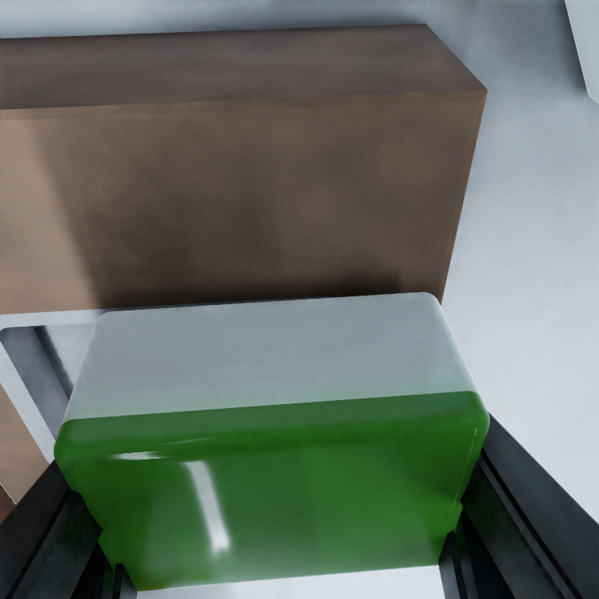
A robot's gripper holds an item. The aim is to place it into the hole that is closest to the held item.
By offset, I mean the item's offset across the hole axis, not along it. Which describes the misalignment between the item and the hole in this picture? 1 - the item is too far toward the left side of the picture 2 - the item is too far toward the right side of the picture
2
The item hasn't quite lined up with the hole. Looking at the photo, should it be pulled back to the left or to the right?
It should be pulled back to the left.
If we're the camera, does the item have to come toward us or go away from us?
away from us
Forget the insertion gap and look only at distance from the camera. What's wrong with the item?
Too close to the camera.
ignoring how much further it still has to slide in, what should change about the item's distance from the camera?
make it farther
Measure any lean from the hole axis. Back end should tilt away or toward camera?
away
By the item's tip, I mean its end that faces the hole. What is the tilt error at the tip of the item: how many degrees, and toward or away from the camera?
3° away from the camera
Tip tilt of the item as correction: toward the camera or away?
As correction, the tip should be tilted 3° toward the camera.
